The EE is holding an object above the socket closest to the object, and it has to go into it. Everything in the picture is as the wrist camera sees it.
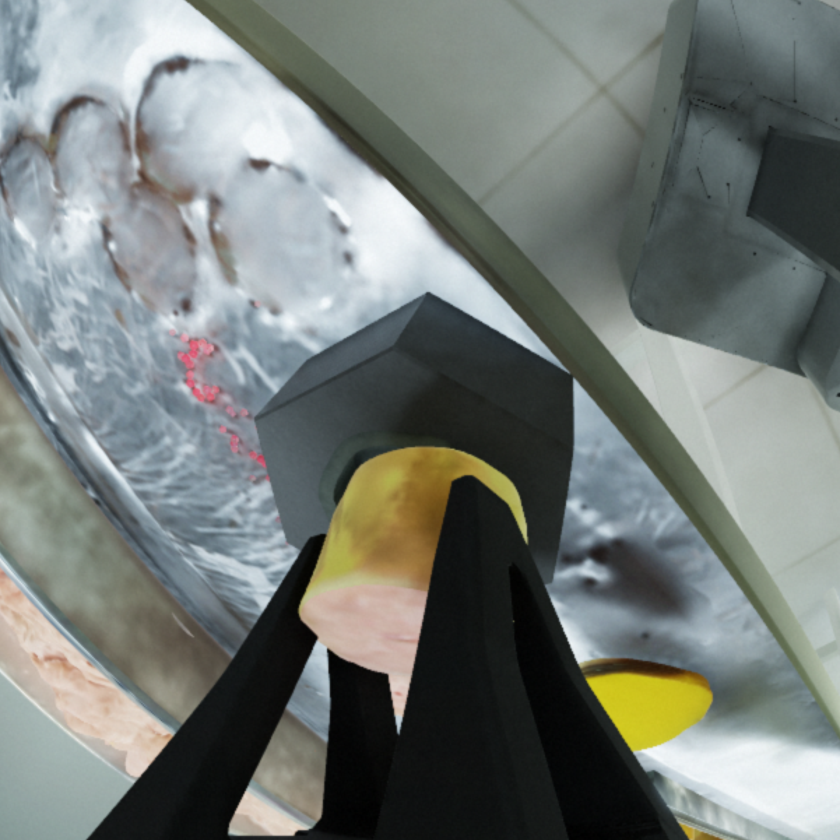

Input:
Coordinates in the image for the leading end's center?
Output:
(433, 500)

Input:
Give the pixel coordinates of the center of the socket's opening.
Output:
(406, 508)

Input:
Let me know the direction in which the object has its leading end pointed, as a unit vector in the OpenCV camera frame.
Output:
[0.20, -0.57, 0.80]

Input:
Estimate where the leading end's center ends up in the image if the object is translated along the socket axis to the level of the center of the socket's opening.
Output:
(448, 457)

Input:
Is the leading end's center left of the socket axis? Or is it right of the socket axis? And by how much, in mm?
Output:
5.0 mm right

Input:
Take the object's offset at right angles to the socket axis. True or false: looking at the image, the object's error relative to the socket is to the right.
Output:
True

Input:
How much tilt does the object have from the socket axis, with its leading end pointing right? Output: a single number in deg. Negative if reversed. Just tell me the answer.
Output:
-7.8

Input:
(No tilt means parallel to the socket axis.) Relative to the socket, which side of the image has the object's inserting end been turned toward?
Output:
Left

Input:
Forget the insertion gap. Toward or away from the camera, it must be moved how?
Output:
Away from the camera

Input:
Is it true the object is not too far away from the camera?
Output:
Yes

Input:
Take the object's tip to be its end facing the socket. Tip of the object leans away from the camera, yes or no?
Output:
No

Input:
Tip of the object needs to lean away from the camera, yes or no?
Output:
Yes
